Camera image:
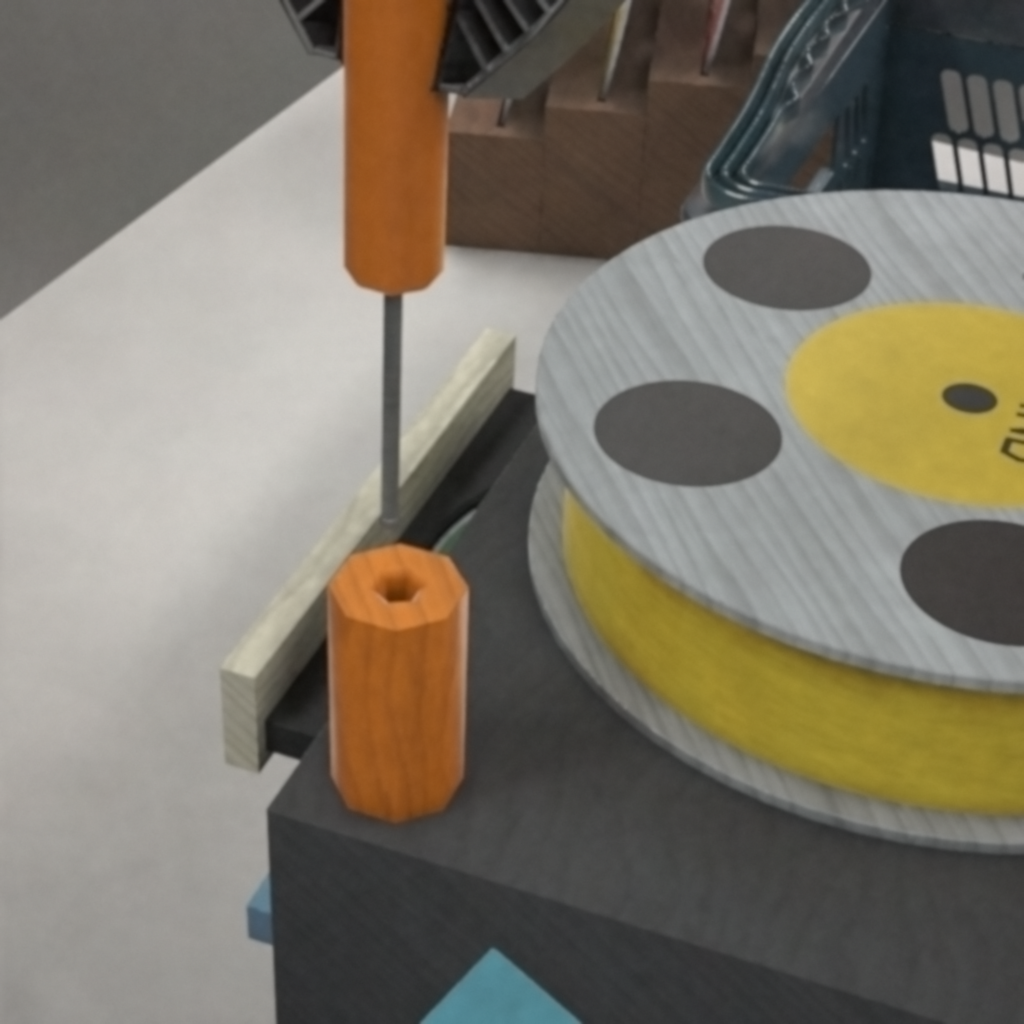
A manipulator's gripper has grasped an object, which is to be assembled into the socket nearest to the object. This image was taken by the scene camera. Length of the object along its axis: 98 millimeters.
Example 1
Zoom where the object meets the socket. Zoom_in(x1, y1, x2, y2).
zoom_in(190, 320, 560, 690)
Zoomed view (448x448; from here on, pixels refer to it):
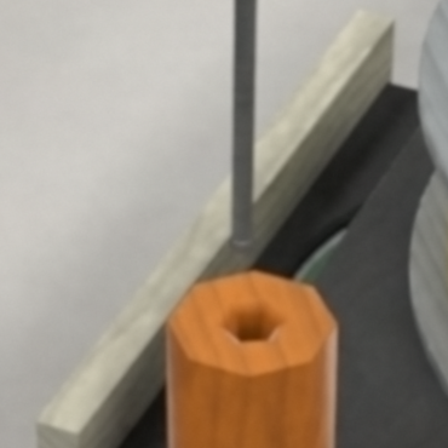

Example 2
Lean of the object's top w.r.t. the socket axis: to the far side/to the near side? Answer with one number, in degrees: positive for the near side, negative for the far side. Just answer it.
-0.3

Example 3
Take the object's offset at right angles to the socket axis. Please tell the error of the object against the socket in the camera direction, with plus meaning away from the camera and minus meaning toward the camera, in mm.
-3 mm

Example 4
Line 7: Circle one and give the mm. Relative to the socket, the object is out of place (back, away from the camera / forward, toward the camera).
Forward, toward the camera, 3 mm

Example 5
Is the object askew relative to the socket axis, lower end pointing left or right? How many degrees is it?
Left, 0.7°

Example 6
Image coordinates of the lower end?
(241, 252)

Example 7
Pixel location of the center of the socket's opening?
(251, 321)

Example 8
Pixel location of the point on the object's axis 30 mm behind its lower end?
(244, 65)

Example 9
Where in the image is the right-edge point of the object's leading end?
(254, 252)

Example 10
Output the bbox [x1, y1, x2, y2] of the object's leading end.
[228, 244, 254, 260]

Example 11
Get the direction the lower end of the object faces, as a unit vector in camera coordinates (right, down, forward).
[-0.05, 0.81, 0.59]

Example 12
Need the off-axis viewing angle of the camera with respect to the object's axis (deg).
53.4°

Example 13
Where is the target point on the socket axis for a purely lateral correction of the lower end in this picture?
(252, 237)

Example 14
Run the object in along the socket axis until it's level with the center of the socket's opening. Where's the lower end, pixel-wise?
(241, 336)
